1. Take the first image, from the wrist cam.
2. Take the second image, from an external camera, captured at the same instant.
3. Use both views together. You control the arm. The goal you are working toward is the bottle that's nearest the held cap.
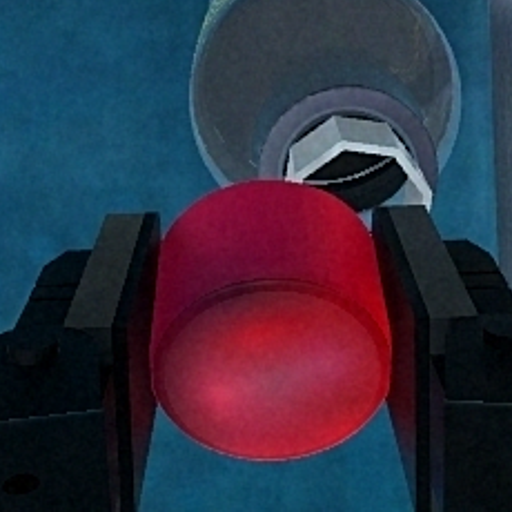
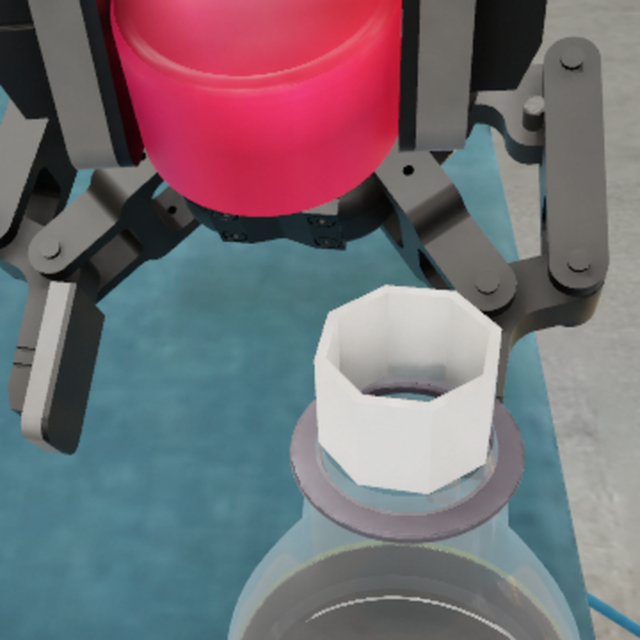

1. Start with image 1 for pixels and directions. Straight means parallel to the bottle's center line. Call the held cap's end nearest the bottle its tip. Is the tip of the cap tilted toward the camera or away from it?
toward
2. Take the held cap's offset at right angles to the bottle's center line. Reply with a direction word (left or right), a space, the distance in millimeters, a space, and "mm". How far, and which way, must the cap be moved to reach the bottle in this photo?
right 15 mm
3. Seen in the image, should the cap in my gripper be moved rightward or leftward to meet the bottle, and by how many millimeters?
Rightward, 15 mm
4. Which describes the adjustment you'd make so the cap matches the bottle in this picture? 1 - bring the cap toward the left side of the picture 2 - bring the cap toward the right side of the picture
2
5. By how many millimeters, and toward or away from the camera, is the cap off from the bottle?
6 mm toward the camera.
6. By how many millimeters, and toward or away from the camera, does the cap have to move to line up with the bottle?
6 mm away from the camera.
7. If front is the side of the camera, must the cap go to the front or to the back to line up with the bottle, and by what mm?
To the back, 6 mm.
